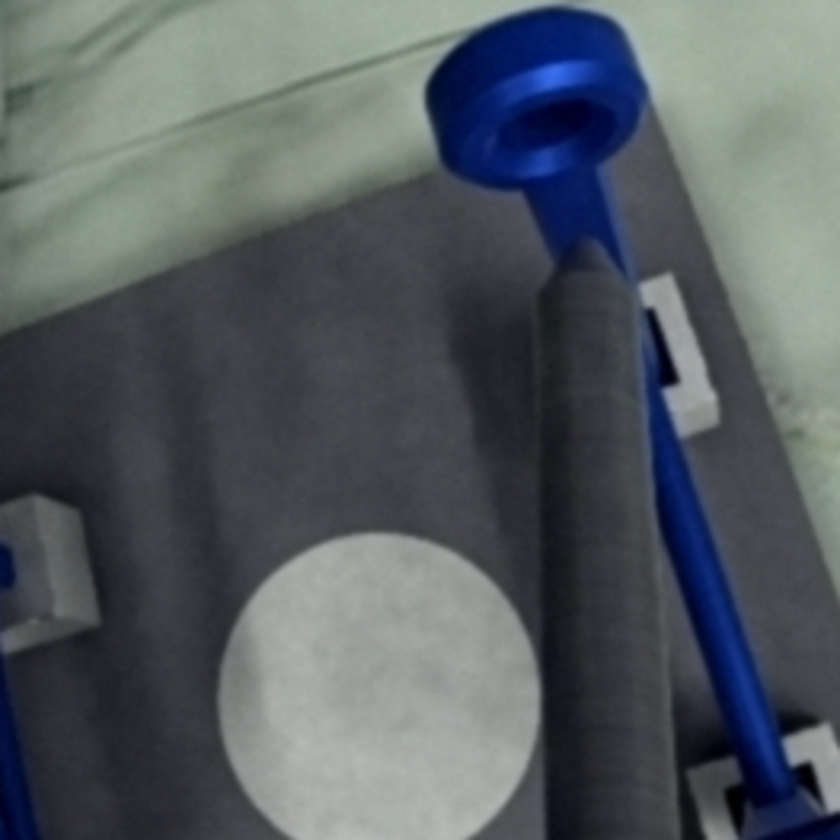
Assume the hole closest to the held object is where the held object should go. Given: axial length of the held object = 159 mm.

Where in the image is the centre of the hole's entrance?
(550, 140)
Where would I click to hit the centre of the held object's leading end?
(582, 247)
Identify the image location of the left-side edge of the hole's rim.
(488, 161)
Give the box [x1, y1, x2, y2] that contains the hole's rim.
[488, 102, 611, 175]
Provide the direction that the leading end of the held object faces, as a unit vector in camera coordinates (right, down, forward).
[-0.02, -0.77, 0.64]
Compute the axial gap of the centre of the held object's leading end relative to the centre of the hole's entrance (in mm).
15.5 mm
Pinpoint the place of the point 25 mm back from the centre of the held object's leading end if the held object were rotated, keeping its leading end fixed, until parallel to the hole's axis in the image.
(648, 437)
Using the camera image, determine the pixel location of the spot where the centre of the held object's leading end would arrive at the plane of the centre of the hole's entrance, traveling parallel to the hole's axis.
(546, 140)
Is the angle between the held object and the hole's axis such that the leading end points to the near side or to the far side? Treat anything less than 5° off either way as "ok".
Far side
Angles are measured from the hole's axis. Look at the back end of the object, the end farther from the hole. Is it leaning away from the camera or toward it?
Toward it
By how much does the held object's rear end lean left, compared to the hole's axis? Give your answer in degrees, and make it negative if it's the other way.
11
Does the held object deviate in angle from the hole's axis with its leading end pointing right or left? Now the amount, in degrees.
Right, 11°
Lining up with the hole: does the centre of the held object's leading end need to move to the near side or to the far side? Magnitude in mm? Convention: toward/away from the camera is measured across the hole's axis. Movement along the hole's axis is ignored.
Far side, 0.3 mm
